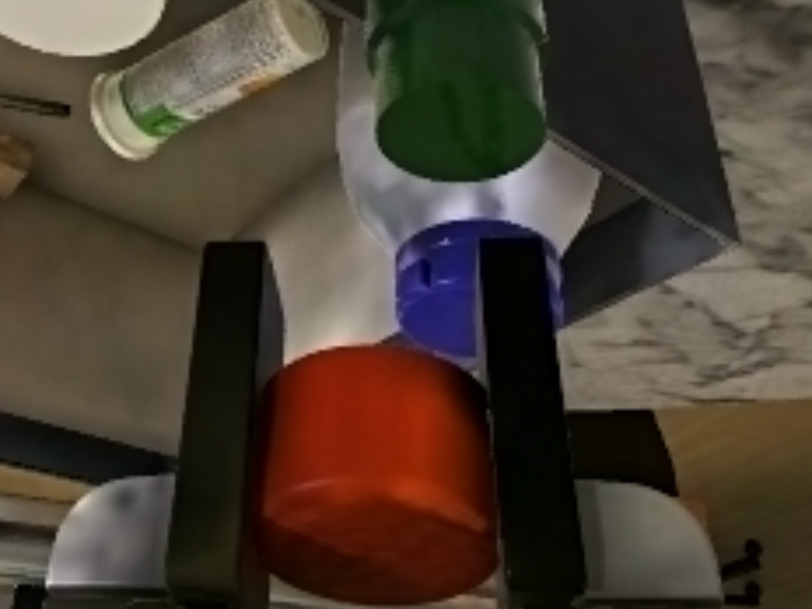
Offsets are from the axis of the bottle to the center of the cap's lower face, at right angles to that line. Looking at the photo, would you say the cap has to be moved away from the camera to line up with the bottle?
Yes

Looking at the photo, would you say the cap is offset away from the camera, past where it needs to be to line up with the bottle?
No

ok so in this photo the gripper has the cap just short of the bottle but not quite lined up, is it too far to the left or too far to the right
too far to the left

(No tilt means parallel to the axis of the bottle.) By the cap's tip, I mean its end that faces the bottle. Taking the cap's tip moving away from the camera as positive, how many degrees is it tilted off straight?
8°

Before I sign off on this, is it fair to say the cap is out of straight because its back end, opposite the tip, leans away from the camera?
No

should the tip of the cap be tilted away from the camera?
no
